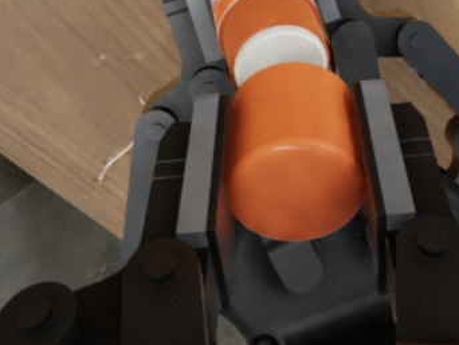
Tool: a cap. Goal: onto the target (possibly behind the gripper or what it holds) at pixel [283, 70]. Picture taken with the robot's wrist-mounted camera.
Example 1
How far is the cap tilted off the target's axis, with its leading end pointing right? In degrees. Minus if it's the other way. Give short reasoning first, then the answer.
Leading end at [293, 111]
20 mm back along its center line: [295, 178]
If it were straight, that would be at [313, 175]
The difference has a component of 18.0 px left
At about 5.08 px/mm, that's 18.0 / 5.08 = 3.5 mm
Its rear end leans asin(3.5 / 20) = 10° that way, so its leading end points right
Final answer: 10
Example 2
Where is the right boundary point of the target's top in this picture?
[327, 55]
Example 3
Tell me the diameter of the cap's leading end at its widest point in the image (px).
123
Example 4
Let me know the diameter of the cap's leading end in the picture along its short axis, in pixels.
95
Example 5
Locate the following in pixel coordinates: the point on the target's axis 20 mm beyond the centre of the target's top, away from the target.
[300, 125]
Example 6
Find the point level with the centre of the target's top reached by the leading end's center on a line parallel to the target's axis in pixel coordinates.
[280, 69]
